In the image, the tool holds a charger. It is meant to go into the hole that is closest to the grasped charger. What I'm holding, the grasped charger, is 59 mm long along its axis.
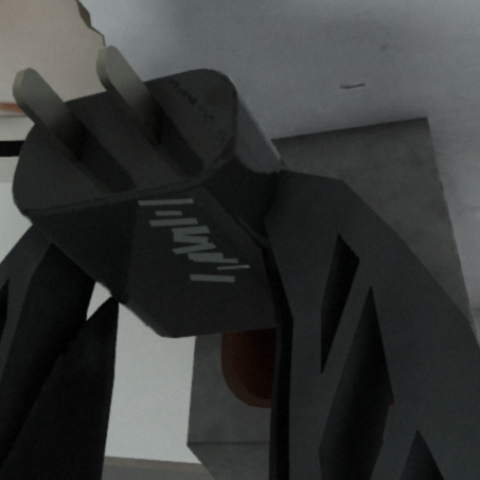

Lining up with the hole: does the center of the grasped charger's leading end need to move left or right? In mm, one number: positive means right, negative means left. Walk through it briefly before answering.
Leading end at [234, 274], hole at [325, 334]
Gap along the axis ≈ 32.4 mm
Pushed straight in, it lands at [282, 359]
Its miss has a component of 49.2 px left
Scale that way ≈ 5.0 px/mm
Offset = 49.2 / 5.0 = 9.8 mm
=> 9.8

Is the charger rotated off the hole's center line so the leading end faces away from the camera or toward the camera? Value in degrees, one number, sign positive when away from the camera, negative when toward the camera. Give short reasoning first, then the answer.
If it were straight, the charger would be seen about 34° from end-on
It's seen about 34° from end-on
Its back end leans 34 - 34 = 0°
=> 0

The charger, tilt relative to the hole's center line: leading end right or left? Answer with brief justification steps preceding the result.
Leading end at [234, 274]
50 mm back along its center line: [93, 107]
If it were straight, that would be at [126, 83]
The difference has a component of 40.5 px left
At about 7.41 px/mm, that's 40.5 / 7.41 = 5.5 mm
Its back end leans asin(5.5 / 50) = 6° that way, so its leading end points right
=> right
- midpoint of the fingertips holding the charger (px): [192, 201]
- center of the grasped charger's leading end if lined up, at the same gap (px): [283, 246]
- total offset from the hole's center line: 9.8 mm
